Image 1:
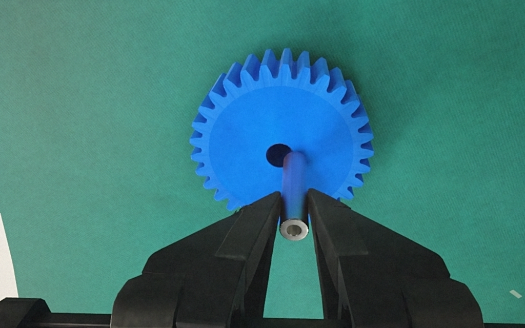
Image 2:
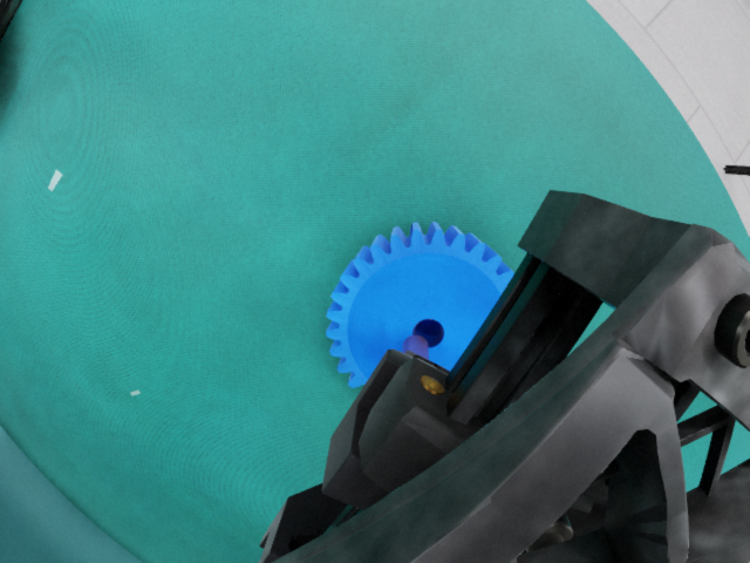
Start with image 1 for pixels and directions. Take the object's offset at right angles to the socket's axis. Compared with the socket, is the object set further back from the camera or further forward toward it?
Further back
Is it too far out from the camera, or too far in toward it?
Too far out from the camera, 1.8 mm.
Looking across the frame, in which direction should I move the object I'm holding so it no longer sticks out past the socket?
To the left.
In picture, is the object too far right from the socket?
Yes
